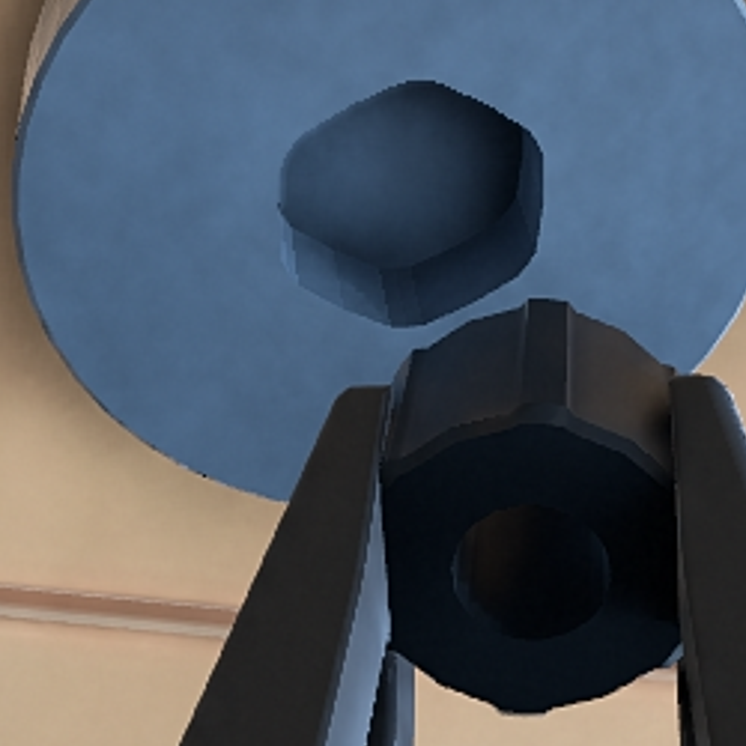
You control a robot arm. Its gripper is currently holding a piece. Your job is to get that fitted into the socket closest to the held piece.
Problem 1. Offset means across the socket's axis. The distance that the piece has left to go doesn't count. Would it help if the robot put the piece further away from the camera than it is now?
No
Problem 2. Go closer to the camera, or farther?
Closer.
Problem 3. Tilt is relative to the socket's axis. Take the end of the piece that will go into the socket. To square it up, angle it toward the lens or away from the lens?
Toward the lens
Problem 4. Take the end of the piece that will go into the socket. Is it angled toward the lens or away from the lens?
Away from the lens
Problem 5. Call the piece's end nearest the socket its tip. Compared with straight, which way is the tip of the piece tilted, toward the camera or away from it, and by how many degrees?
Away from the camera, 10°
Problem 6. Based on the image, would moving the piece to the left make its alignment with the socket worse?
No
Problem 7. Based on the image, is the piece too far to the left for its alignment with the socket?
No
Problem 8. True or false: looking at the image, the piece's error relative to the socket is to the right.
True
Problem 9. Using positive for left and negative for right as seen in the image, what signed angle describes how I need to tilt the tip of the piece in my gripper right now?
10°
